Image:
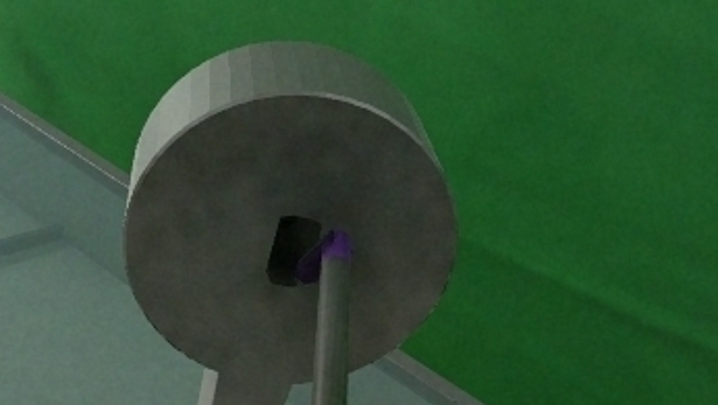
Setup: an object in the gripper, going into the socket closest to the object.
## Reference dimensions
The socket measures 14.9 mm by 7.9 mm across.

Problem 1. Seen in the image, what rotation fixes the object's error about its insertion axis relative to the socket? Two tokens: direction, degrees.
anticlockwise 29

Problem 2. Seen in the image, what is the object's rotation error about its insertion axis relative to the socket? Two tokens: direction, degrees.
clockwise 29

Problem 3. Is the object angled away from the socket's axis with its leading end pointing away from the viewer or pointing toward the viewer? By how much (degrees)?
away, 2°

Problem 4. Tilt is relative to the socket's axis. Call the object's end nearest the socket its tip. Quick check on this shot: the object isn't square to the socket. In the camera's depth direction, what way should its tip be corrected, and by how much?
Toward the camera, 2°

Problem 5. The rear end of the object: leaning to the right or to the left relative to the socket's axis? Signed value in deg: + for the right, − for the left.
-7
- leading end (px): x=323, y=251
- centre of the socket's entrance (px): x=292, y=252
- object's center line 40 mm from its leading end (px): x=314, y=380
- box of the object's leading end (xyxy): [297, 225, 353, 275]
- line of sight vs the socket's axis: 30°
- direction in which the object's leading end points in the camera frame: [0.05, -0.52, 0.85]
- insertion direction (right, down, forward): [-0.08, -0.53, 0.84]
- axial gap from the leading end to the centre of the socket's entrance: 2.2 mm
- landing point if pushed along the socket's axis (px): x=322, y=245
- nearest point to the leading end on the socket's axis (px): x=293, y=258
